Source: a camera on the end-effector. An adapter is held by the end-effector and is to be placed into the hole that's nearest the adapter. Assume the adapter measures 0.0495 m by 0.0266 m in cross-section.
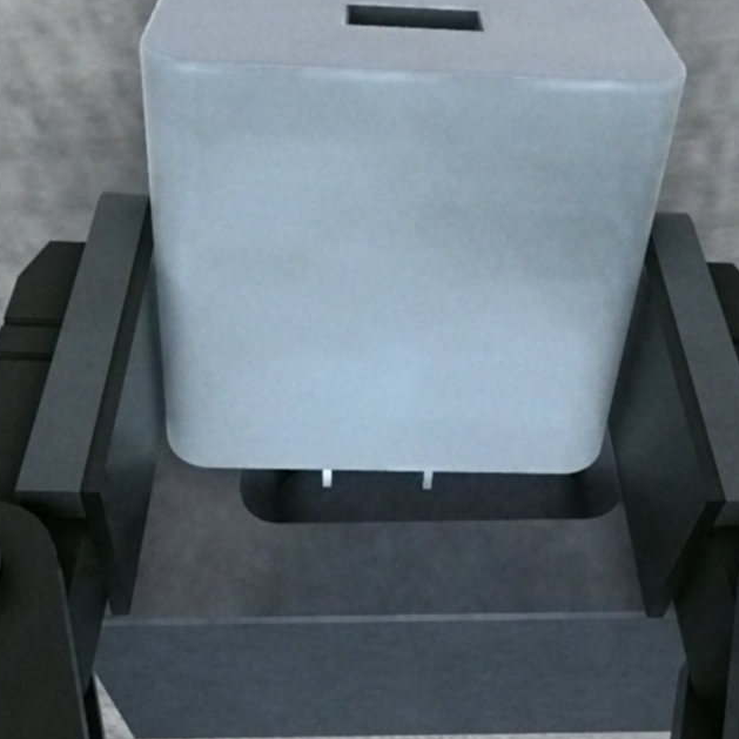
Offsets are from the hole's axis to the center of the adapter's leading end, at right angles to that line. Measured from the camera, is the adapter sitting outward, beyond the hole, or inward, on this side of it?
Inward

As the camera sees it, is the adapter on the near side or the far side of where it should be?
the near side

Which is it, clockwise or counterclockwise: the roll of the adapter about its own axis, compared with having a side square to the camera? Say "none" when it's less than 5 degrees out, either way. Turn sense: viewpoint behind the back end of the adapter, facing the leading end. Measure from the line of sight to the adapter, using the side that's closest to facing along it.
none

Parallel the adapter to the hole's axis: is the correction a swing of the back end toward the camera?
Yes

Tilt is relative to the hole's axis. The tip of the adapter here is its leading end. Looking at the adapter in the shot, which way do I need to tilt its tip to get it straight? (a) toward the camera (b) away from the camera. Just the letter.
b

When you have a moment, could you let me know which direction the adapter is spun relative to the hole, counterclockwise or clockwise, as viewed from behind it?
Counterclockwise

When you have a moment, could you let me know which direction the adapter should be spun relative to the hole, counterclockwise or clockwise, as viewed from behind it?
Clockwise

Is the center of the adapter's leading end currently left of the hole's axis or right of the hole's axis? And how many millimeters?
Left, 7.6 mm

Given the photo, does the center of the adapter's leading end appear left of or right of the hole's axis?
Left

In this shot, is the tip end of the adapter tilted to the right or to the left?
It's tilted to the left.

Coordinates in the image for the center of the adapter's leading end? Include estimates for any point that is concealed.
(375, 485)

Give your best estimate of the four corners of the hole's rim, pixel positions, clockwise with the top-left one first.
(256, 346), (600, 341), (630, 518), (235, 524)

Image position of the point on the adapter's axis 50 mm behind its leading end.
(400, 149)

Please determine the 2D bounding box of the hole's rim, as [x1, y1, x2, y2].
[235, 341, 630, 524]

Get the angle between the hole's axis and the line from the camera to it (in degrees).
32.0 degrees

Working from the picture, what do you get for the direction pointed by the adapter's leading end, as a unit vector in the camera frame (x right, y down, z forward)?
[-0.07, 0.85, 0.52]

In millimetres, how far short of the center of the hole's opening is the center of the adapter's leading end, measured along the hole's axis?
2.9 mm

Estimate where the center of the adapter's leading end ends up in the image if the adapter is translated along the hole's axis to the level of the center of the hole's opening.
(376, 496)
